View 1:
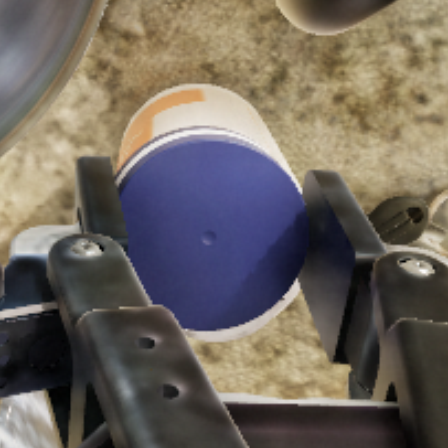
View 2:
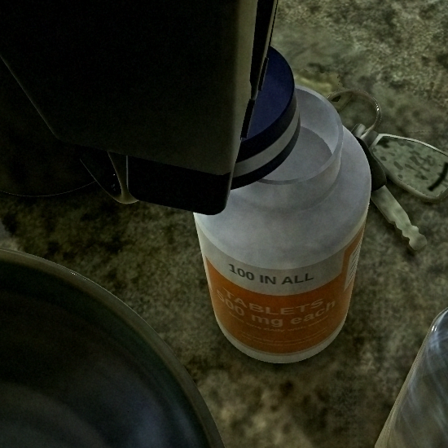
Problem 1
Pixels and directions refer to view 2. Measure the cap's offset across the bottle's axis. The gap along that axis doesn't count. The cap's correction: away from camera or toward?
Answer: Away from the camera.
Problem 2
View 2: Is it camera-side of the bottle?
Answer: Yes.
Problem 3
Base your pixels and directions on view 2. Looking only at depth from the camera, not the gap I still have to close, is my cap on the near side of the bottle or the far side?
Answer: It's on the near side.
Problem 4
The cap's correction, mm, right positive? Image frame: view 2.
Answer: 15.2 mm
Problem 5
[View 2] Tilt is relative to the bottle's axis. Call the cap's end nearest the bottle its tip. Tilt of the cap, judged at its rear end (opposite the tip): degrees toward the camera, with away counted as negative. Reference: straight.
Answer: -7°
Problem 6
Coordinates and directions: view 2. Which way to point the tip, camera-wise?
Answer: Away from the camera.
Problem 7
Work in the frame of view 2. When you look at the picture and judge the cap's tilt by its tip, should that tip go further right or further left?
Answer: The tip should go further left.
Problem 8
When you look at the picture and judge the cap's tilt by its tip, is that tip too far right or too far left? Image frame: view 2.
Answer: The tip is too far right.
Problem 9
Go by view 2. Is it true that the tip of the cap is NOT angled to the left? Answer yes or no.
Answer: yes
